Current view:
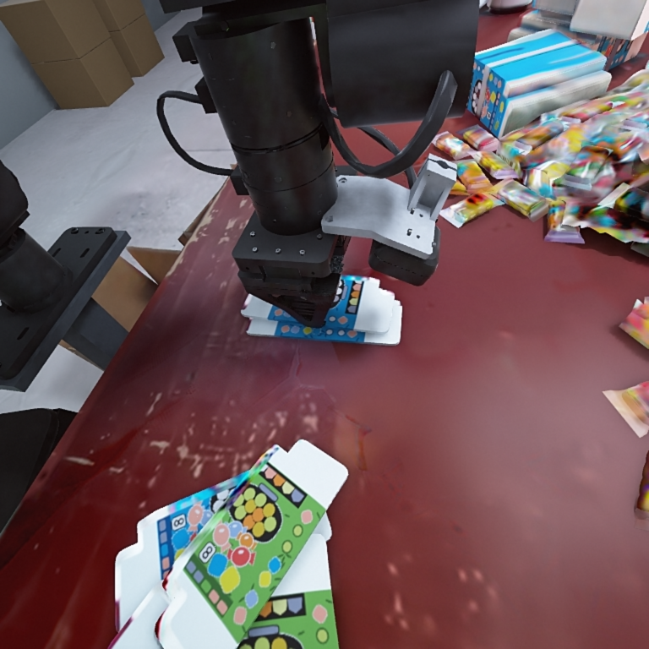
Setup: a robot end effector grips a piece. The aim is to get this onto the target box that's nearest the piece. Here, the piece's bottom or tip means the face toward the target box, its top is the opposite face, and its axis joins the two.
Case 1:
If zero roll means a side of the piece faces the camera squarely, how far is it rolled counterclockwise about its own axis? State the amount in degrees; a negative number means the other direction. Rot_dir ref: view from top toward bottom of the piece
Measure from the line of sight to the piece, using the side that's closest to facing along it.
-26
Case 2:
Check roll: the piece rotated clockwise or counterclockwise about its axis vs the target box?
Clockwise
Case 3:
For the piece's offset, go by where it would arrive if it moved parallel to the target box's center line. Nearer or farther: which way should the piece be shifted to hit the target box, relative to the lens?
Nearer
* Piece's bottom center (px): [318, 299]
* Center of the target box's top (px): [324, 310]
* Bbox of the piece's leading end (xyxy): [242, 272, 394, 334]
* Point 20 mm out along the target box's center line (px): [320, 296]
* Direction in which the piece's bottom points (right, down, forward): [0.15, 0.58, 0.80]
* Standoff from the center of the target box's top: 1.0 mm
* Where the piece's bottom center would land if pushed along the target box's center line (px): [318, 299]
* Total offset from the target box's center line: 14.3 mm
